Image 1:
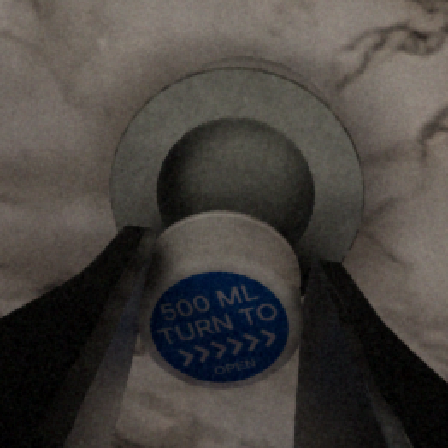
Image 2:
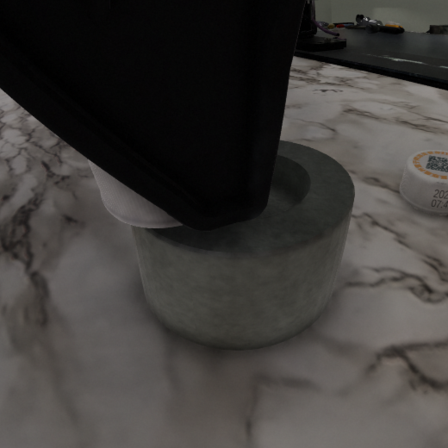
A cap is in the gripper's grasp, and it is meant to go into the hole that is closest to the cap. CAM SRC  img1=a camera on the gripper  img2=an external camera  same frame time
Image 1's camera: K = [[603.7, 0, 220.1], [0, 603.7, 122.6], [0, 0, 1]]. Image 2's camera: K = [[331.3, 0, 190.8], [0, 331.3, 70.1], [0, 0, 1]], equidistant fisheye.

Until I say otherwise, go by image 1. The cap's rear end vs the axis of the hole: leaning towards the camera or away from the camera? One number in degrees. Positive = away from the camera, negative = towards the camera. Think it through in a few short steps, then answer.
Leading end at (221, 277)
10 mm back along its center line: (220, 310)
If it were straight, that would be at (217, 300)
The difference has a component of 9.5 px away from the camera
At about 5.04 px/mm, that's 9.5 / 5.04 = 1.9 mm
Its rear end leans asin(1.9 / 10) = 11° that way, so its leading end points towards the camera
Final answer: 11
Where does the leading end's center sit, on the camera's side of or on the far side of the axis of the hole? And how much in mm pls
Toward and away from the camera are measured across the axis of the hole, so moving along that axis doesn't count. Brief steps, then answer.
Image 1: leading end at (221, 277), hole at (234, 195)
Image 2: leading end at (173, 175), hole at (240, 179)
Let g be the gap along the axis, d the offset away from image 1's camera, and s the offset to the right in image 1
s ≈ 0.9 mm
In image 1 it looks 16.6 mm out along the axis: 0.3 g + 0.96 d - 0.01 s = 16.6
In image 2 it looks 0.7 mm out along the axis: 0.87 g - 0.21 d - 0.44 s = 0.7
Solving: g = 5.1 mm, d = 15.7 mm
Final answer: Far side, 15.7 mm
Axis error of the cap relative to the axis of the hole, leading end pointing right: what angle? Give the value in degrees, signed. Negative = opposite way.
-6
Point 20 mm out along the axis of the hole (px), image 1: (227, 229)
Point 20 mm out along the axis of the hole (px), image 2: (239, 95)
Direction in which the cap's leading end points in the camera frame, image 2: [0.21, 0.93, 0.32]
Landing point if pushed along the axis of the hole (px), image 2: (175, 195)
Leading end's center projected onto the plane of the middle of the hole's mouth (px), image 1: (223, 267)
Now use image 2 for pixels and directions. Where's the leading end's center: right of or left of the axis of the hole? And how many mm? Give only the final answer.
Left, 14.6 mm
